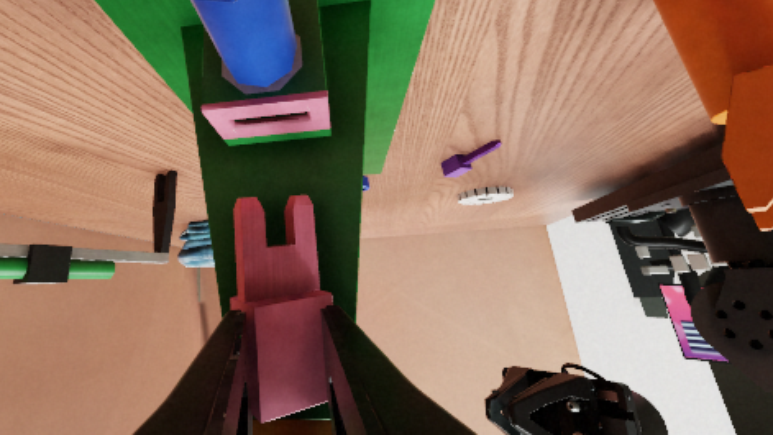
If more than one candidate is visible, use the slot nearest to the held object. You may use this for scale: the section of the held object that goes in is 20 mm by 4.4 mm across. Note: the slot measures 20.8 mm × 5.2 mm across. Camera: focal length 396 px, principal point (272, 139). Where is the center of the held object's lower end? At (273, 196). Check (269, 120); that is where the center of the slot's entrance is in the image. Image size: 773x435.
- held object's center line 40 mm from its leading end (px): (285, 373)
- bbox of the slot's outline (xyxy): [229, 112, 309, 128]
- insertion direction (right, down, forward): [-0.04, -0.93, 0.36]
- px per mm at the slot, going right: 3.7
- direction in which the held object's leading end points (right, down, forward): [-0.07, -0.98, 0.19]
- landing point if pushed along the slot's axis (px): (270, 118)
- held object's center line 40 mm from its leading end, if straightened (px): (281, 383)

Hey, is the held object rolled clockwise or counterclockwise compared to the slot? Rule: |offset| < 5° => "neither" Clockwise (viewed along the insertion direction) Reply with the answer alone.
clockwise

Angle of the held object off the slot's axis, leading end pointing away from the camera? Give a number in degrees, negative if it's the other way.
-10

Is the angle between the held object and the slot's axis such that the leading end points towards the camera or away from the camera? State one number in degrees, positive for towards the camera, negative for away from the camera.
10

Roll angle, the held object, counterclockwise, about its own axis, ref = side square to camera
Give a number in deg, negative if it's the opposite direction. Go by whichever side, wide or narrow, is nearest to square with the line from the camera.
-28

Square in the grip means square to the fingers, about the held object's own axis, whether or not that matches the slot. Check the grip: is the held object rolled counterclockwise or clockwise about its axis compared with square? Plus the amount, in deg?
clockwise, 28°

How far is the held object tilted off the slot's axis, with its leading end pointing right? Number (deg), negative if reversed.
-1

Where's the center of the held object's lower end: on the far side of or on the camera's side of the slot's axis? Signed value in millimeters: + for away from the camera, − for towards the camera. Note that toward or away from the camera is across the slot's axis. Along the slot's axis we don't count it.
-1.7

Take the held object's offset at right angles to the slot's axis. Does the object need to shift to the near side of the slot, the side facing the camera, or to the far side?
far
